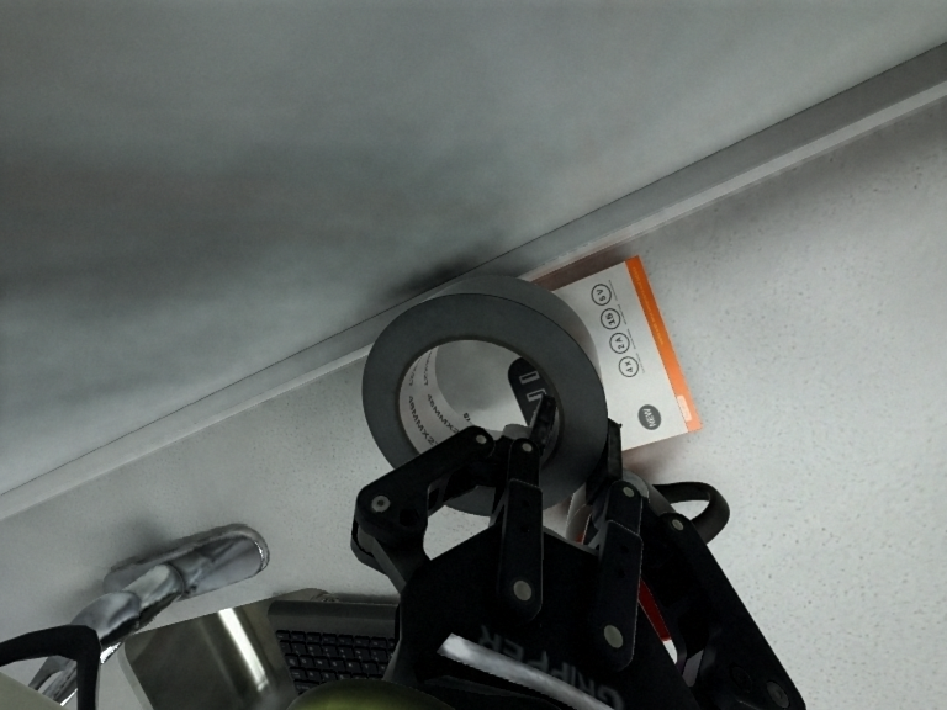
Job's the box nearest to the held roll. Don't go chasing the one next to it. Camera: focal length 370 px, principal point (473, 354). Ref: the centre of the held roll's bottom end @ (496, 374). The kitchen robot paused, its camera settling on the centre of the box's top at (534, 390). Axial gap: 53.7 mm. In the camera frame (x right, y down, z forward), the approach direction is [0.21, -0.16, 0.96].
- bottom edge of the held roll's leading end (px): (498, 458)
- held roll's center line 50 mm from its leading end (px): (475, 417)
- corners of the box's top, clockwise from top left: (388, 356), (639, 253), (703, 429), (449, 500)
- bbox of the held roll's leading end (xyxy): [404, 275, 600, 458]
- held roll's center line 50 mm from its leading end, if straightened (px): (479, 398)
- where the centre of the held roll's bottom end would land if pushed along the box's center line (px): (507, 359)
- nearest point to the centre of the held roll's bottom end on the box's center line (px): (529, 413)
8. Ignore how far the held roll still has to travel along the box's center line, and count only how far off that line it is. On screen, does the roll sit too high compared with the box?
Yes
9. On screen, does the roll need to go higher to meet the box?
No
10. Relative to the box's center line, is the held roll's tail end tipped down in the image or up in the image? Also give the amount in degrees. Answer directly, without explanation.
down, 11.1 deg
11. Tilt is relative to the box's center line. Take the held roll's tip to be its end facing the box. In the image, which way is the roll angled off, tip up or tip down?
Tip up
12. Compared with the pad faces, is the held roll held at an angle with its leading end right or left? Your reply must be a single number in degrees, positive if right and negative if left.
-1.6
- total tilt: 11.3 deg
